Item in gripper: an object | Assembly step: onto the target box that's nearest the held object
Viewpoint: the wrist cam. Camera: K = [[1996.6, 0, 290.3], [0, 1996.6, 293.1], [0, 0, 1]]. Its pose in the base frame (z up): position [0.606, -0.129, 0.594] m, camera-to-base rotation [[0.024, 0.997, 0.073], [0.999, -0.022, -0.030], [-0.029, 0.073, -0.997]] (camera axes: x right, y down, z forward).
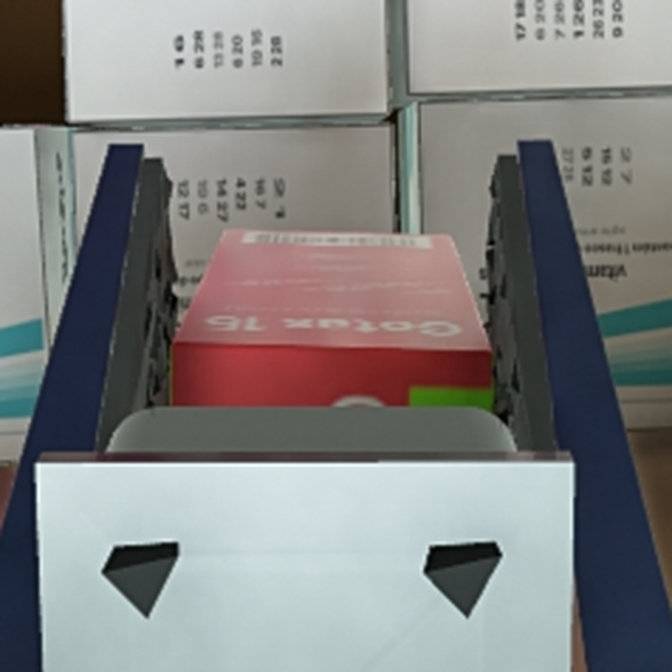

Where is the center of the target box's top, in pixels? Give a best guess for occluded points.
[236, 296]
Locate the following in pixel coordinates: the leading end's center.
[334, 364]
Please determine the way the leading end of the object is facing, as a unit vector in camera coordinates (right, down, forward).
[0.03, -0.17, 0.99]
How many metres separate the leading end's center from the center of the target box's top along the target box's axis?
Can't tell exactly when looking along the axis: about 0.0640 to 0.1040 m. A look from the side would help.
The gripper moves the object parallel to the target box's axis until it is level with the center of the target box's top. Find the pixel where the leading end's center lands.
[337, 313]
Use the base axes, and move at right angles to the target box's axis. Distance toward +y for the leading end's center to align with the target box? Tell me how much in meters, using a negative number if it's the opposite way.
-0.0193
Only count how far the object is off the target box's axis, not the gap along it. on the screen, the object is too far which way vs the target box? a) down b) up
a
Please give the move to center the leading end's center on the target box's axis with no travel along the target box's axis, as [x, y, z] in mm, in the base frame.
[-3.8, -19.3, 0.0]
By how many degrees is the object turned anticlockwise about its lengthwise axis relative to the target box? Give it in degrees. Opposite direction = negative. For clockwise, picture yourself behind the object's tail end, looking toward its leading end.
-3
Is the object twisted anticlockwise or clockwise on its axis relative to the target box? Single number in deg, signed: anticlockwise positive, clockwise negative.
-3
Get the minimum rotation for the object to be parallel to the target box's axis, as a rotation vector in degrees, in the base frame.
[0, -5, 0]
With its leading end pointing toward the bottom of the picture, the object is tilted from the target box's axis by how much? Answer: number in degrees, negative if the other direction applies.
-5
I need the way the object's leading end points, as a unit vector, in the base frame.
[-0.09, 0.00, -1.00]
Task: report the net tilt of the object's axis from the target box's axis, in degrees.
5
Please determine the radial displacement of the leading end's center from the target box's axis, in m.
0.0196
